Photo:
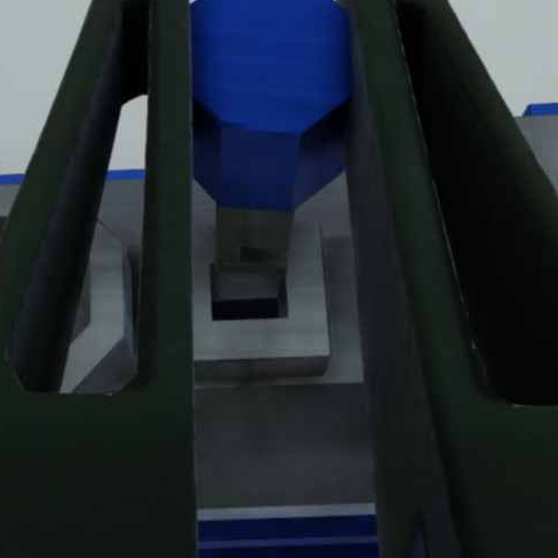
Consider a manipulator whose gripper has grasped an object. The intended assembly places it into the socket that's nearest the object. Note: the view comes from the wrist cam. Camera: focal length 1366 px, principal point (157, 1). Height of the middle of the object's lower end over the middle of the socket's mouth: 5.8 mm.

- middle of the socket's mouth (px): (248, 290)
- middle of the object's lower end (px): (252, 249)
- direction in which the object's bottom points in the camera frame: [0.03, 0.56, 0.83]
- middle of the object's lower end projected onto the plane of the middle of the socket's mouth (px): (250, 262)
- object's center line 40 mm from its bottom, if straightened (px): (263, 128)

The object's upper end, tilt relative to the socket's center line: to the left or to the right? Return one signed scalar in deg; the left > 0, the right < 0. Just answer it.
-1

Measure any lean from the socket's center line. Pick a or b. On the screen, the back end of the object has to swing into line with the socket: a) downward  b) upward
a

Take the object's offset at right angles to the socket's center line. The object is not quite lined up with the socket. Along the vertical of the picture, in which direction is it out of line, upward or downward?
Upward

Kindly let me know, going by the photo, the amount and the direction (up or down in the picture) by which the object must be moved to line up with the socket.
Down, 3 mm

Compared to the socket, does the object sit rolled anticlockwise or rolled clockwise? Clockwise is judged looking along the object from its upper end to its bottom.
clockwise
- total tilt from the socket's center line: 9 degrees
